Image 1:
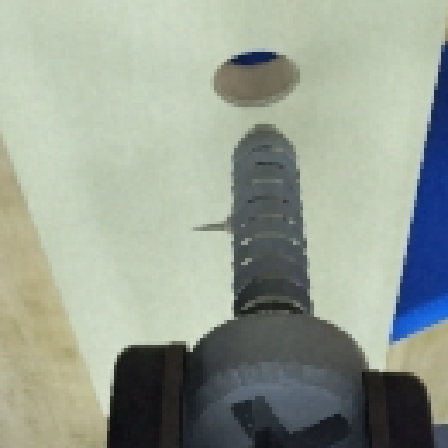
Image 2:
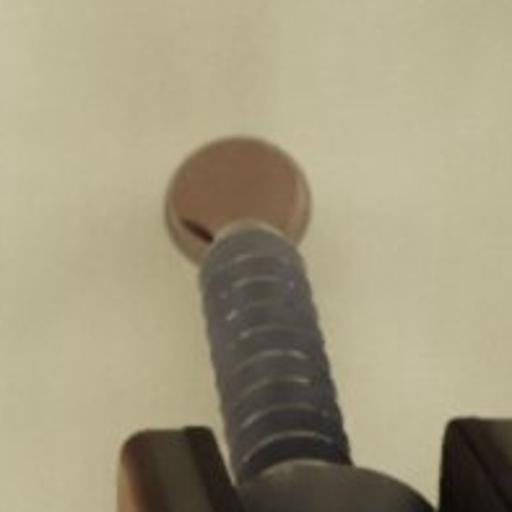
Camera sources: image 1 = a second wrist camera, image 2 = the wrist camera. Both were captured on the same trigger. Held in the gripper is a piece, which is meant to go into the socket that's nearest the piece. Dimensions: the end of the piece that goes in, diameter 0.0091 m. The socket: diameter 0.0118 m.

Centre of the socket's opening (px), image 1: (255, 80)
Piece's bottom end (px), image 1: (263, 139)
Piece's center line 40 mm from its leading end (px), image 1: (275, 363)
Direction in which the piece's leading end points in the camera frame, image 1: [0.02, -0.51, 0.86]
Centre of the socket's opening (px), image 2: (237, 207)
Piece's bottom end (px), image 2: (245, 246)
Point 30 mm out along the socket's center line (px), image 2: (261, 311)
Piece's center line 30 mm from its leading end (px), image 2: (291, 465)
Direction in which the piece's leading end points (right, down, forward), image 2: [0.00, -0.58, 0.82]
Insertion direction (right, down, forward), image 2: [0.07, -0.31, 0.95]
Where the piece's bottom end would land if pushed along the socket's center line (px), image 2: (237, 210)
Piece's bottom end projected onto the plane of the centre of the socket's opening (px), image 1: (255, 79)
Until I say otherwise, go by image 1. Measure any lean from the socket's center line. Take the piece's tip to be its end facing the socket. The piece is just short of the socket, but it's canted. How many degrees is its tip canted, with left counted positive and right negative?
-3°
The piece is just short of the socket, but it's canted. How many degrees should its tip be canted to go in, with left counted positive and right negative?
+3°
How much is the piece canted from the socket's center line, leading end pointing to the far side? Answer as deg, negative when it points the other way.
17
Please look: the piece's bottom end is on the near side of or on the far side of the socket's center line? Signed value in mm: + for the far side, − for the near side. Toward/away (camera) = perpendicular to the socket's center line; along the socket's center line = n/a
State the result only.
-0.3
